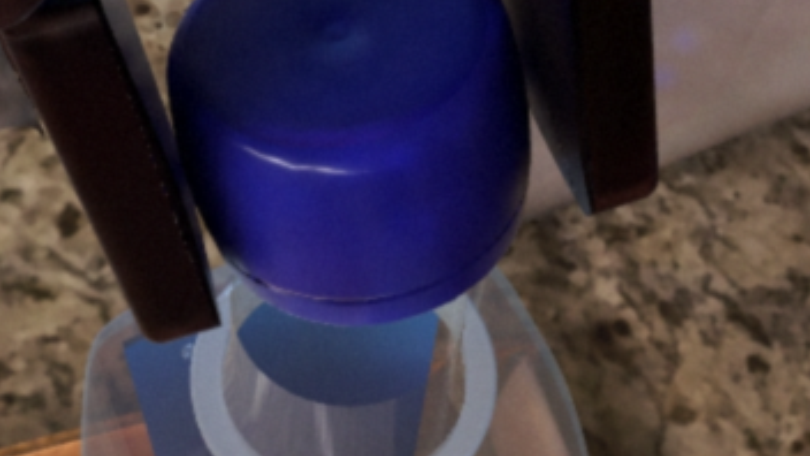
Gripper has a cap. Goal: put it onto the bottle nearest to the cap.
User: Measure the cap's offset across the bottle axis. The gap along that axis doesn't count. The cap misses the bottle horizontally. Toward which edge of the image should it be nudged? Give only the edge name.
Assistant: left
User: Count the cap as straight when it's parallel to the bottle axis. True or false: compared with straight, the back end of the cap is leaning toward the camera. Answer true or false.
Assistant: false
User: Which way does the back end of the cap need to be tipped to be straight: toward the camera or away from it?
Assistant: The back end needs to be tipped toward the camera.
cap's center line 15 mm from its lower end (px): [347, 91]
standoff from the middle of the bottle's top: 6.8 mm
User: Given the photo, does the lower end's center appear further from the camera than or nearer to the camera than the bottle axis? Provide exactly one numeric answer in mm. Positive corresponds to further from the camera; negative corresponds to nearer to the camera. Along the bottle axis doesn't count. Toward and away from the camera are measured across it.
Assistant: +7.2
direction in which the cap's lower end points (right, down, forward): [0.08, 0.58, 0.81]
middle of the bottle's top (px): [349, 297]
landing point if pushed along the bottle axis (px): [368, 233]
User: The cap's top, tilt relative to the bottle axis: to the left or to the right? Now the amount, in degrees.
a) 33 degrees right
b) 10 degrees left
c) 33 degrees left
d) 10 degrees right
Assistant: b
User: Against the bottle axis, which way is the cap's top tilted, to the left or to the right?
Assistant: left
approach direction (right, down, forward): [-0.10, 0.46, 0.88]
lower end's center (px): [370, 199]
